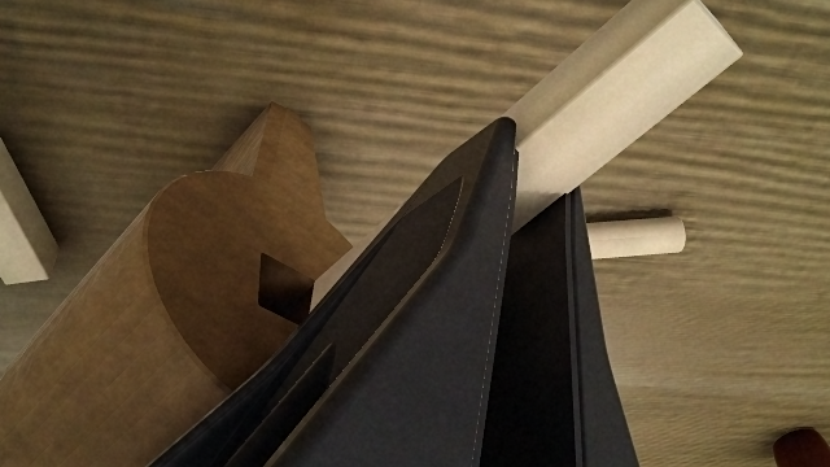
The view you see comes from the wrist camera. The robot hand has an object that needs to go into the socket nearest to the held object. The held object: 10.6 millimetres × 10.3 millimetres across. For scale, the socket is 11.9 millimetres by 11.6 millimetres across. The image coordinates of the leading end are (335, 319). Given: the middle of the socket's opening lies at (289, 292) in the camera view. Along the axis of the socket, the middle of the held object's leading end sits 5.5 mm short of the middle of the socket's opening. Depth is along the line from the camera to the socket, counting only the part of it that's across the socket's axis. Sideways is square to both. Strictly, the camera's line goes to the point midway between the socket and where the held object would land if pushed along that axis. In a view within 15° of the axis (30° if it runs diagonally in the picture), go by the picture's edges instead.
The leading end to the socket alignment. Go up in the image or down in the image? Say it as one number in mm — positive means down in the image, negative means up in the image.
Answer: -8
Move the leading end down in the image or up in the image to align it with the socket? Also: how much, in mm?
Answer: up, 8 mm
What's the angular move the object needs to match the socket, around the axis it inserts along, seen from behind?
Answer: 8.3 degrees counterclockwise
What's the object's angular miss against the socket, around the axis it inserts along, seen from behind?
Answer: 8.3 degrees clockwise
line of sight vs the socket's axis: 54.3°
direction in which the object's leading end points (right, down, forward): [-0.68, 0.58, 0.43]
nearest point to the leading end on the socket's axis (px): (310, 273)
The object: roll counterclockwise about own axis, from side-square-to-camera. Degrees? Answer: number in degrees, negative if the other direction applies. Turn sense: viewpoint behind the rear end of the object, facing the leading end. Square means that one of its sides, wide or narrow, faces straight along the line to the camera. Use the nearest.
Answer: 27.8
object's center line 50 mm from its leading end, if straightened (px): (584, 106)
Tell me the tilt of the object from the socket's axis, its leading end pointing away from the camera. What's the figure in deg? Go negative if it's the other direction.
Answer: -0.5
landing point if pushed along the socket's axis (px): (314, 338)
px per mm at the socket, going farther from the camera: 3.7
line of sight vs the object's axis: 56.0°
